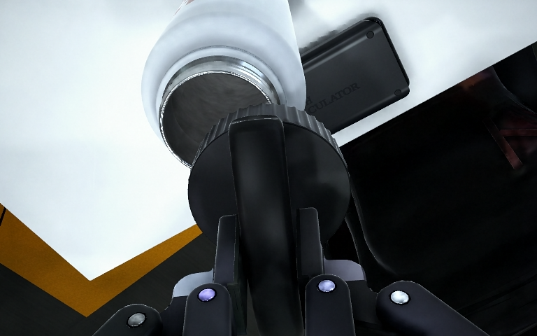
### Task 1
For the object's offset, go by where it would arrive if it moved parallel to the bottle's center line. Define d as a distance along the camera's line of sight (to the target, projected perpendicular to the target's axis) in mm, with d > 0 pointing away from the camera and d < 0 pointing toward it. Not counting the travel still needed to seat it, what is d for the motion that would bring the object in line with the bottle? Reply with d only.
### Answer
-11.3
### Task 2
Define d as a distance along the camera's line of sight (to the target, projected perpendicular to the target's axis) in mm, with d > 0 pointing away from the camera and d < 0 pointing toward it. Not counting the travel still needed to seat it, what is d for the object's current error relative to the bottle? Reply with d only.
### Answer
11.3
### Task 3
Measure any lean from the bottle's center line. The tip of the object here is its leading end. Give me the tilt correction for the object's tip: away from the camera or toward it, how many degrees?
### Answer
Toward the camera, 4.3°
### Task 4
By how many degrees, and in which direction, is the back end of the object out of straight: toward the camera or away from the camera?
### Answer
4.3°, toward the camera
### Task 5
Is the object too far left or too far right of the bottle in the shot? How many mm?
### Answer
Right, 24.6 mm
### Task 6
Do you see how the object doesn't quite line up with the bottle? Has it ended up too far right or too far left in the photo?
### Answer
It's ended up too far right.
